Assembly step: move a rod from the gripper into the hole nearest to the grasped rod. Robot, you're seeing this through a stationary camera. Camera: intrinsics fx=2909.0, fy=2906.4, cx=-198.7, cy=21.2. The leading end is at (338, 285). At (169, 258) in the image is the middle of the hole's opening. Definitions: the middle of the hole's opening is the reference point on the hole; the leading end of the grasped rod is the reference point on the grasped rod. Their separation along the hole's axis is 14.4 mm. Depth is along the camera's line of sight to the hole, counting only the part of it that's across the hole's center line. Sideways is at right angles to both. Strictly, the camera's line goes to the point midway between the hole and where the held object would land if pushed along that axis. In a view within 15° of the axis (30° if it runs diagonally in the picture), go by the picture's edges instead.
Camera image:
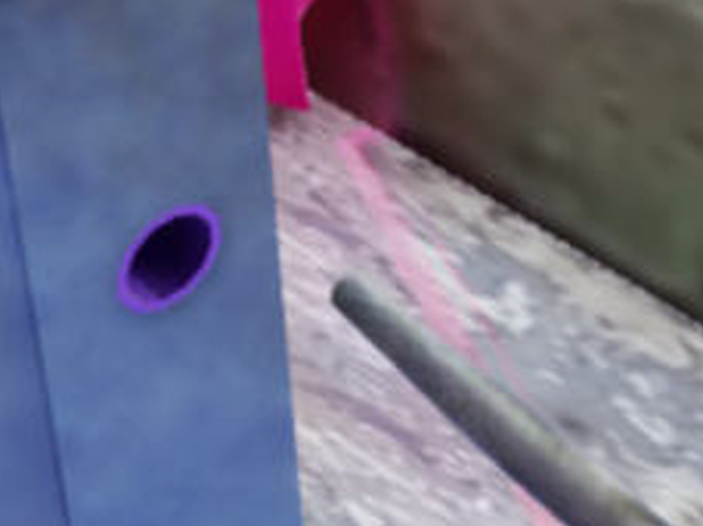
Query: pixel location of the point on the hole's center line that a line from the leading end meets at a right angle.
(290, 368)

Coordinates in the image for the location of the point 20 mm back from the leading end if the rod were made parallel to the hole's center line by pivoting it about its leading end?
(531, 452)

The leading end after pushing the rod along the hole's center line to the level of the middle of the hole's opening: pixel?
(214, 178)
